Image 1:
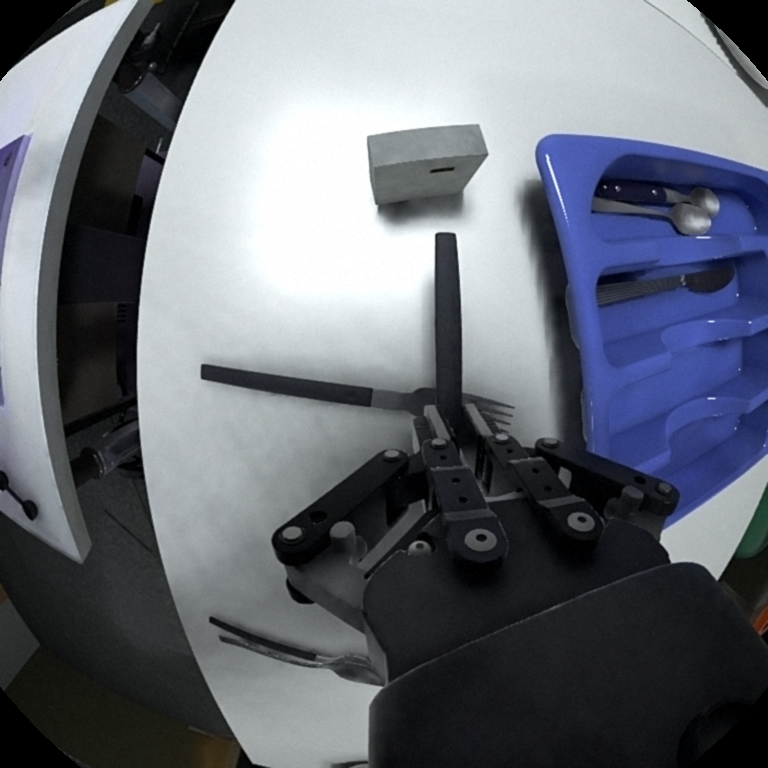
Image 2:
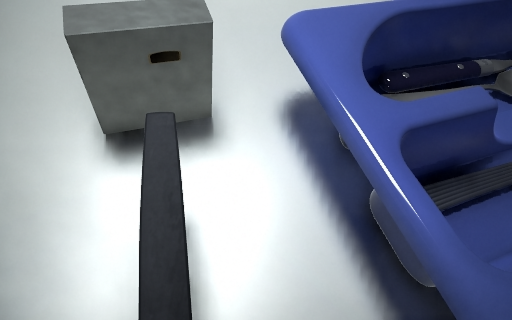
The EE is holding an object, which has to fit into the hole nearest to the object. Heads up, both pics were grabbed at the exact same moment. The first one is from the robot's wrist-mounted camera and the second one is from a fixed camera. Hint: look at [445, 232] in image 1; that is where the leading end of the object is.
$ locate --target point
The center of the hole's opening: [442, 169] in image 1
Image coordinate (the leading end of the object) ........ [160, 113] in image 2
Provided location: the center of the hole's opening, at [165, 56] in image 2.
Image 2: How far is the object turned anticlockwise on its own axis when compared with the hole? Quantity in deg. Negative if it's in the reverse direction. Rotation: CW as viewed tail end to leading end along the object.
-1
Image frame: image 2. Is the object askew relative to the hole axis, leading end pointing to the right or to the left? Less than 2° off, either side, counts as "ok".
right
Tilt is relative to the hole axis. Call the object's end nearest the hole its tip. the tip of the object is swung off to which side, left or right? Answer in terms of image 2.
right
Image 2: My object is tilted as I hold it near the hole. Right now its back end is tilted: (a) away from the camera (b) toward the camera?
a
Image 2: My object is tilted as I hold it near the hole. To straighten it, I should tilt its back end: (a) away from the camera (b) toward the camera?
b
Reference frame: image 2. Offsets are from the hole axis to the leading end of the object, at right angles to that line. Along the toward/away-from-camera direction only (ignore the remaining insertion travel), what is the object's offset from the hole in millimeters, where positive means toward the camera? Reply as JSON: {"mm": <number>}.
{"mm": 4}
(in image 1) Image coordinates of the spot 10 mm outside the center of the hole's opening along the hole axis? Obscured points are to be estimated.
[447, 188]
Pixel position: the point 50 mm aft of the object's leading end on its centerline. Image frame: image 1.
[448, 339]
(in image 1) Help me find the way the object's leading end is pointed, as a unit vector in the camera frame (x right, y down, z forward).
[-0.04, -0.96, -0.27]
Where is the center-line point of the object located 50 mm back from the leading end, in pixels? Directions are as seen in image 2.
[163, 259]
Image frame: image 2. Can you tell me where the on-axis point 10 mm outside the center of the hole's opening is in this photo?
[169, 73]
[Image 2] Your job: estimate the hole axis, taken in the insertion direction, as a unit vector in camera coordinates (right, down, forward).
[-0.32, -0.80, 0.51]
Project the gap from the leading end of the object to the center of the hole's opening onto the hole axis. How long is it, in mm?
33 mm
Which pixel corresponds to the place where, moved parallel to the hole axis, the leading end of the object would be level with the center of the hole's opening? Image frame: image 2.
[146, 51]
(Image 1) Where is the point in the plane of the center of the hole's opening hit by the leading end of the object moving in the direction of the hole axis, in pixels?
[429, 168]
